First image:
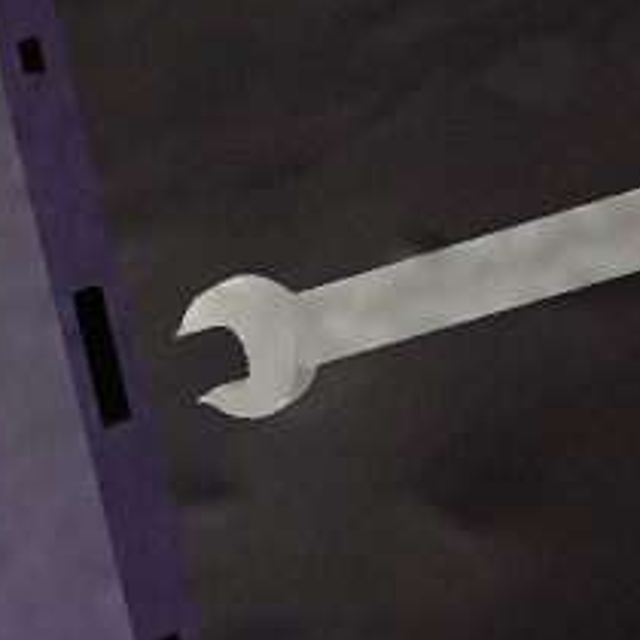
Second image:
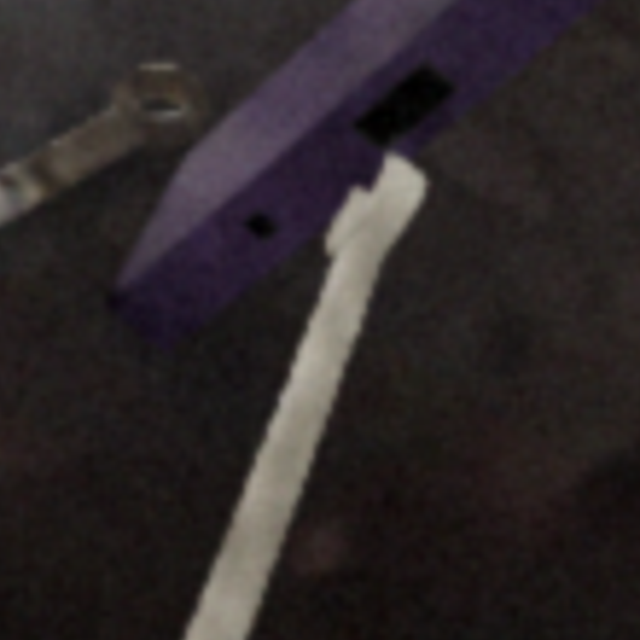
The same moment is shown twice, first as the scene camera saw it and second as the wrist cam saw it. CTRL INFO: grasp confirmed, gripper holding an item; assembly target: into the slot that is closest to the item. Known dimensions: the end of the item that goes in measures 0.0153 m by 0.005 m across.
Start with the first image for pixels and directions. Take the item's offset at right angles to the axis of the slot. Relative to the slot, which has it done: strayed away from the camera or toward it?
away
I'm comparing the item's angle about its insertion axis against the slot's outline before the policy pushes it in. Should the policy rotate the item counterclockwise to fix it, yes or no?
No.
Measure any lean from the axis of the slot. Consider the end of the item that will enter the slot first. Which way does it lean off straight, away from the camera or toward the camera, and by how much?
Away from the camera, 2°
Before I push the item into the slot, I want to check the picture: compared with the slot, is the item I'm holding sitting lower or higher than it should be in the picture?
lower
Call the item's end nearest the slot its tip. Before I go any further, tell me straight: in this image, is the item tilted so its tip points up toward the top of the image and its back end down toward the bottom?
No
